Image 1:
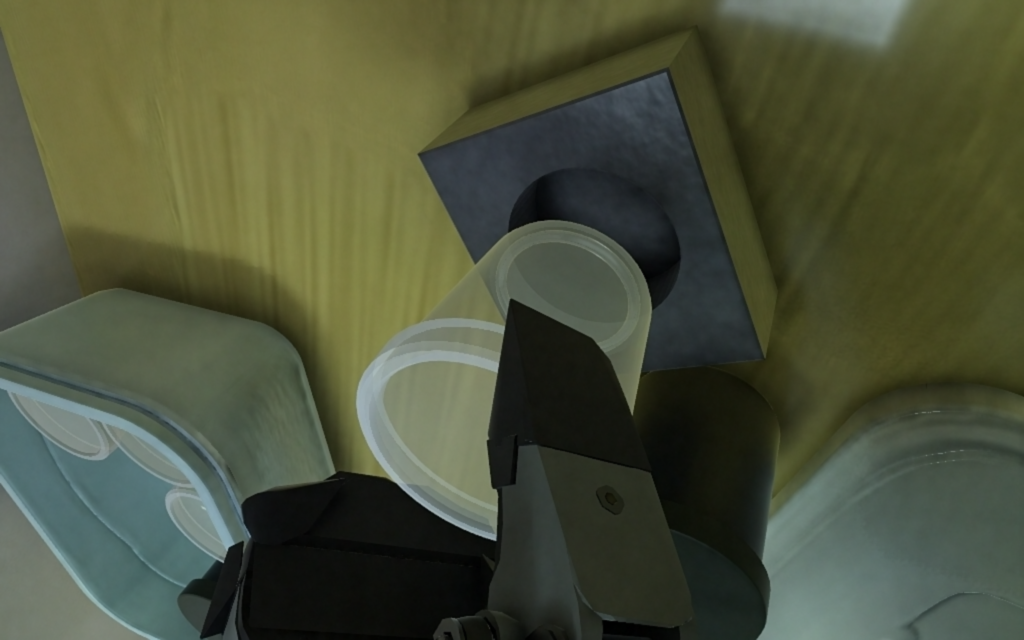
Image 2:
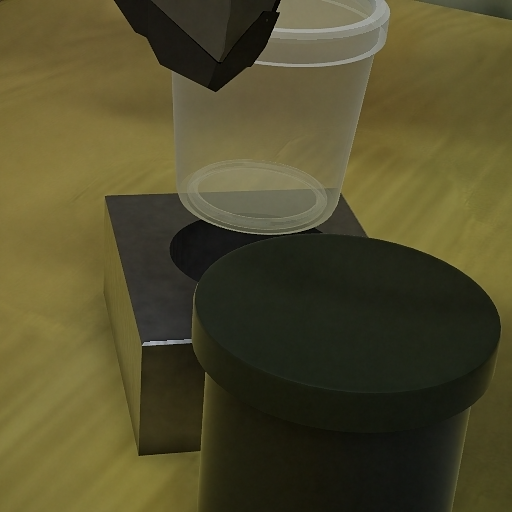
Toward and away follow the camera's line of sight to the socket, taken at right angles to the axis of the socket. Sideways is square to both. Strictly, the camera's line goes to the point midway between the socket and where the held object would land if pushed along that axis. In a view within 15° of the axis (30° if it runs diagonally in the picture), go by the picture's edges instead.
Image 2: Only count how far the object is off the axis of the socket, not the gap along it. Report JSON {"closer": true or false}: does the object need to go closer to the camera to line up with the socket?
{"closer": false}
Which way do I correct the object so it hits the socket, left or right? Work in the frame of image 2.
right
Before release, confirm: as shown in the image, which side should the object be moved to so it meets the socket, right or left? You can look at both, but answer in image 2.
Right
